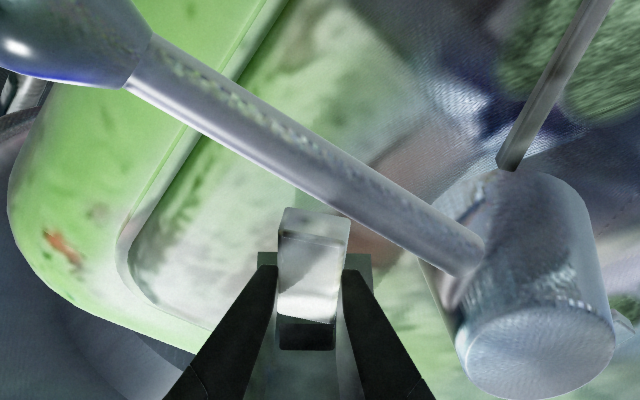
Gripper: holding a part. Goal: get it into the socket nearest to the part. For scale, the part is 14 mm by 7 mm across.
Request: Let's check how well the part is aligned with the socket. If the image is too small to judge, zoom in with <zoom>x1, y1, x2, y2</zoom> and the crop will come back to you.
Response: <zoom>200, 160, 440, 400</zoom>
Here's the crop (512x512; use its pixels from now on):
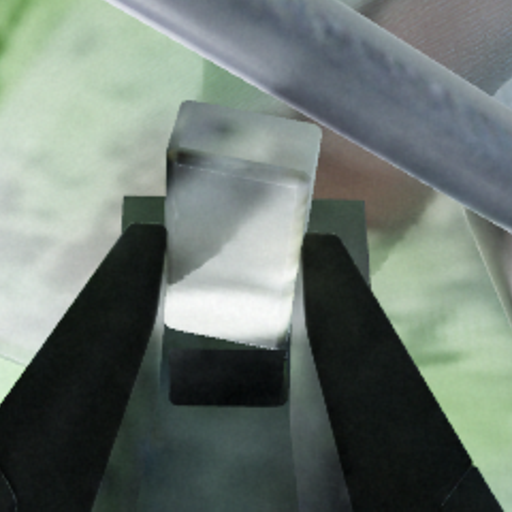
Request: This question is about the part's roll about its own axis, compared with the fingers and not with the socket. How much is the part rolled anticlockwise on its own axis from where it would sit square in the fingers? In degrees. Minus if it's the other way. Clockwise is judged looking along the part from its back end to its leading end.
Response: -10
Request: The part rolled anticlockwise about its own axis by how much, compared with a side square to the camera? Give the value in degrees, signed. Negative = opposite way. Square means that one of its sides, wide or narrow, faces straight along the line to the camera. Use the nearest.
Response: -8
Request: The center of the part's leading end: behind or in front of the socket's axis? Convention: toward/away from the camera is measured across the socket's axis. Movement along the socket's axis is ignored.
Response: In front
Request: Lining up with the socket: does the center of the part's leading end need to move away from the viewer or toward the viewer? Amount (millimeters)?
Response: Away, 6 mm
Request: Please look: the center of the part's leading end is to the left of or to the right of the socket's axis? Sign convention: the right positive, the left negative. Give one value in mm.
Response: 0
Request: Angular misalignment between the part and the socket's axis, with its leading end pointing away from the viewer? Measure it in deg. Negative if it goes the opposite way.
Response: 1
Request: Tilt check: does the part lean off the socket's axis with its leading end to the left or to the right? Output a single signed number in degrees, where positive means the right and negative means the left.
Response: 0
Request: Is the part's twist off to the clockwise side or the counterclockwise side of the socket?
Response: clockwise
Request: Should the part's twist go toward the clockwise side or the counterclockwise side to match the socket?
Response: counterclockwise
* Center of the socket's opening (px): (228, 377)
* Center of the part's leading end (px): (229, 316)
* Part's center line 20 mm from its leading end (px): (237, 216)
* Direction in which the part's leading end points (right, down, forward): [-0.06, 0.63, 0.77]
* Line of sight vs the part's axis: 30 deg
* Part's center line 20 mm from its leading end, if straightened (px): (236, 214)
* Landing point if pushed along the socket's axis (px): (222, 420)
